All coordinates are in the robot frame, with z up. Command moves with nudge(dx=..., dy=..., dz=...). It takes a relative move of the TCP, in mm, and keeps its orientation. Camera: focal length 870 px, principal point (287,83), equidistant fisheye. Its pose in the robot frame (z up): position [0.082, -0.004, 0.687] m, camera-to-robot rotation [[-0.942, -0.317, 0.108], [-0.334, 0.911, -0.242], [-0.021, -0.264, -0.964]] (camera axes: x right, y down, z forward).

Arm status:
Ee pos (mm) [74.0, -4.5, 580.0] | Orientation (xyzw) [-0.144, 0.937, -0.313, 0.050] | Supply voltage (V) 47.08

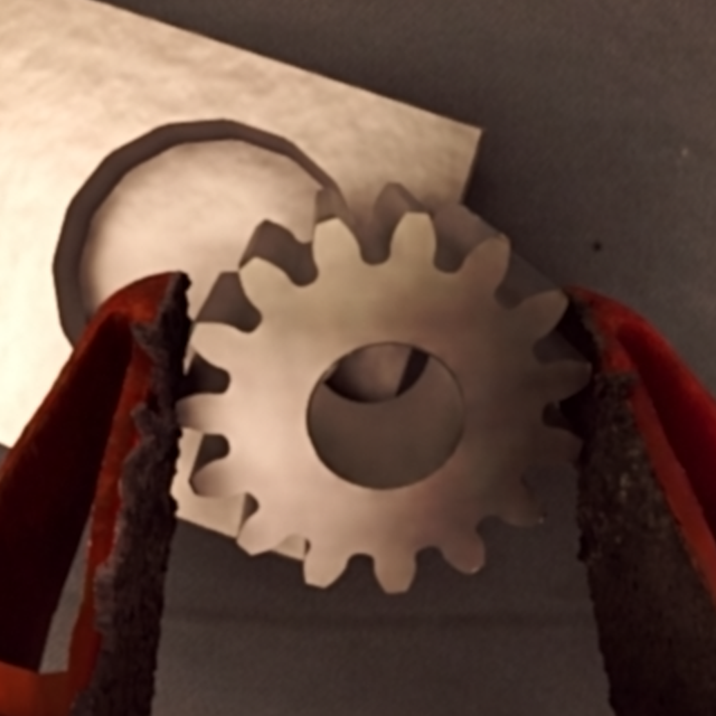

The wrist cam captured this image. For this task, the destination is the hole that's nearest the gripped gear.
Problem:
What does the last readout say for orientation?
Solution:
[-0.144, 0.937, -0.313, 0.050]
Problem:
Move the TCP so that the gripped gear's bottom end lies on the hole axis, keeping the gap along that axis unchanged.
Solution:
nudge(dx=23.7, dy=-1.9, dz=0.0)
